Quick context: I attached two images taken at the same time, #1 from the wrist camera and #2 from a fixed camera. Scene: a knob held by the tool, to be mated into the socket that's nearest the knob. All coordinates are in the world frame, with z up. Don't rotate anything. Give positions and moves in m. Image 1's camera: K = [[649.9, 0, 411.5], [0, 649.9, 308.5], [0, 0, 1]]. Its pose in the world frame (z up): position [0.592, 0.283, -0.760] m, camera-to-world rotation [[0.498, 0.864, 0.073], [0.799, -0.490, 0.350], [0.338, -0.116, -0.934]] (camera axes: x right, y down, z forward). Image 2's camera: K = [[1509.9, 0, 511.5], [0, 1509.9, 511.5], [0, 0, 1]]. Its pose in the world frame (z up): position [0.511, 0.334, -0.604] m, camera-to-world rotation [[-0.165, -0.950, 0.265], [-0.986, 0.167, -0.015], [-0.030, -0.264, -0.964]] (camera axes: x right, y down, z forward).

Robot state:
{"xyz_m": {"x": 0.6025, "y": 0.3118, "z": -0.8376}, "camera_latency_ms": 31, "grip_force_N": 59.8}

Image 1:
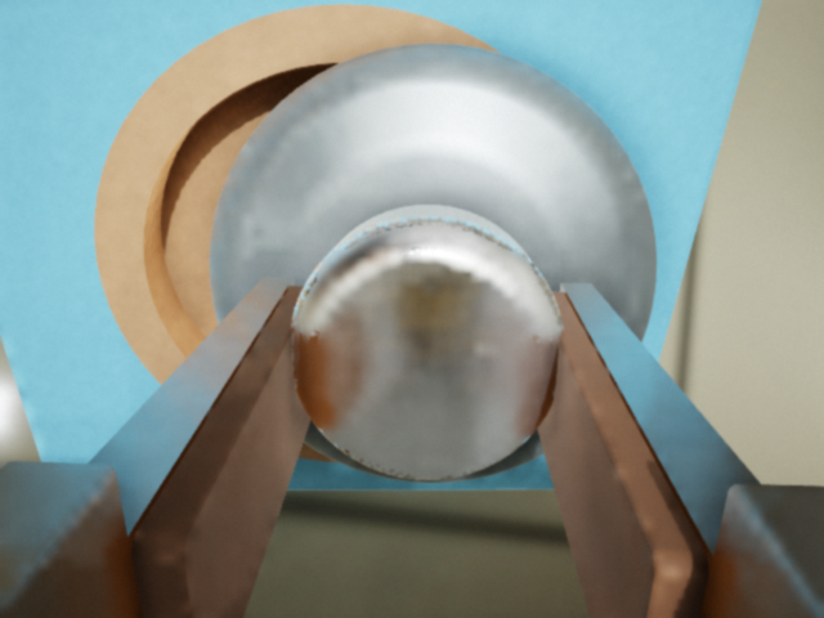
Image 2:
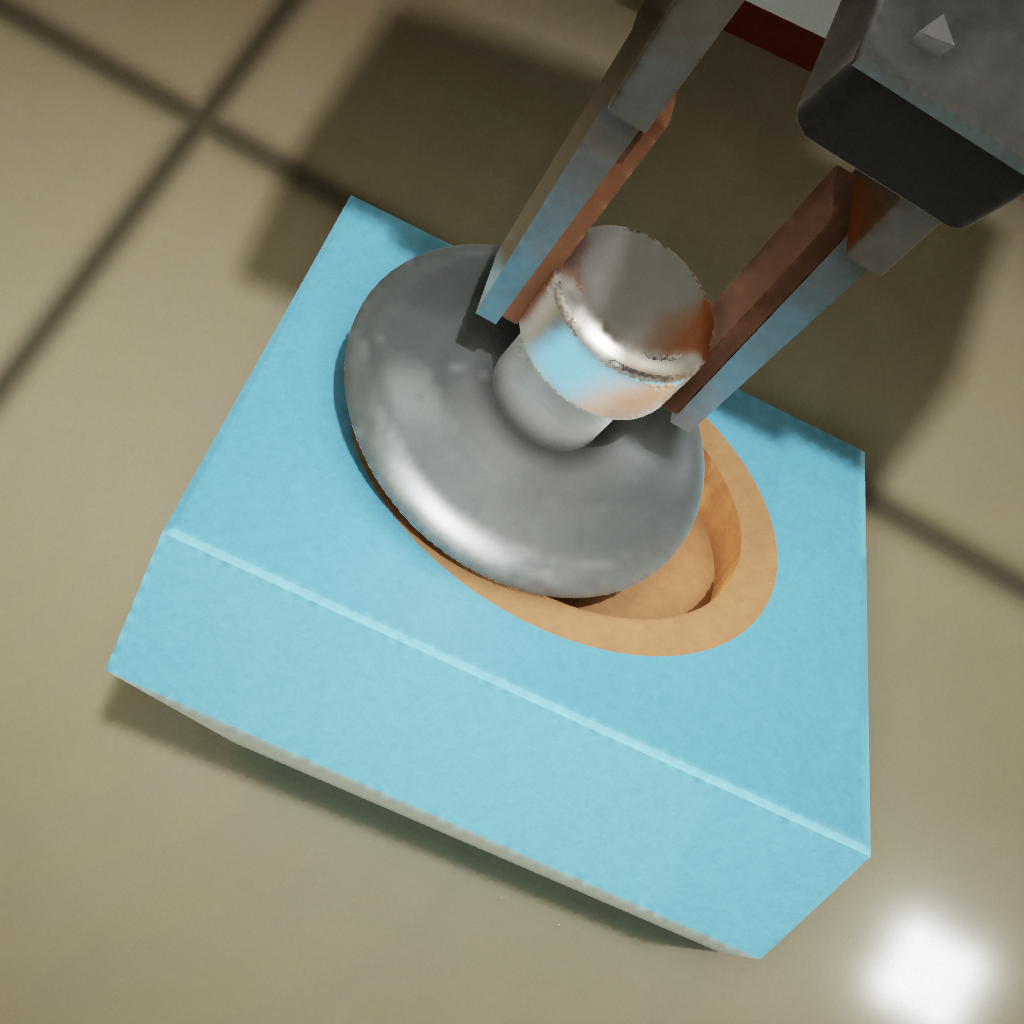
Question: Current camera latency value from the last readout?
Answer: 31 ms
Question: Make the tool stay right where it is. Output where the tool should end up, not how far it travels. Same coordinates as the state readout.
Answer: {"x": 0.6025, "y": 0.3118, "z": -0.8376}
